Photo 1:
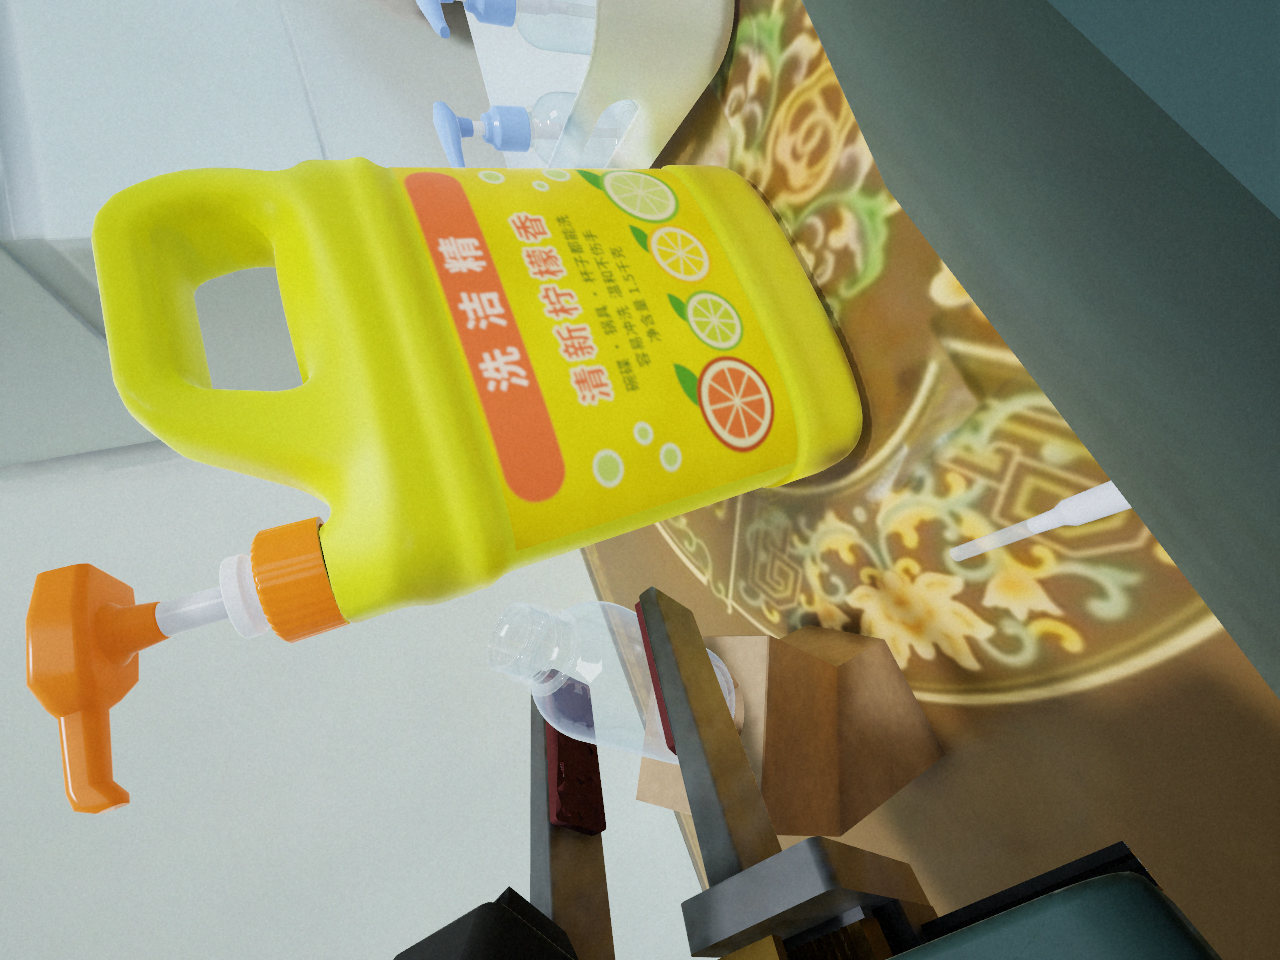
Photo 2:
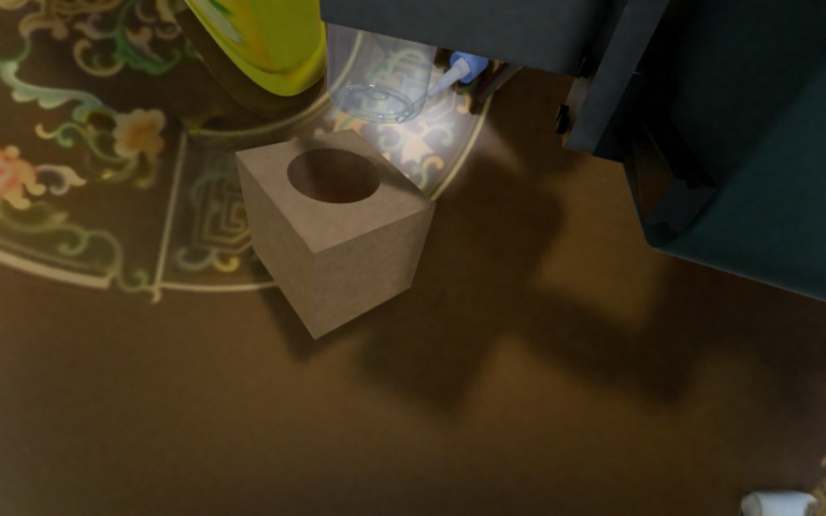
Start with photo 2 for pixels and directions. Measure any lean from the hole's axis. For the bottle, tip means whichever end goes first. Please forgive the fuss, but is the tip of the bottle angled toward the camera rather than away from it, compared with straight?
Yes

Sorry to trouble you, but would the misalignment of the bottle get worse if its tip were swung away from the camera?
No

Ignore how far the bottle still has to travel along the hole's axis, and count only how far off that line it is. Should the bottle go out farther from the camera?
No

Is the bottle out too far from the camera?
Yes

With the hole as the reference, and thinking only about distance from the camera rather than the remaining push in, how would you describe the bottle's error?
Further from the camera than the target

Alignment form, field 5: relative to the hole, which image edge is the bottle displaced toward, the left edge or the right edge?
Right edge

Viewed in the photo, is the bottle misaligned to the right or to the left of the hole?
Right

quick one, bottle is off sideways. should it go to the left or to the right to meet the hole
to the left
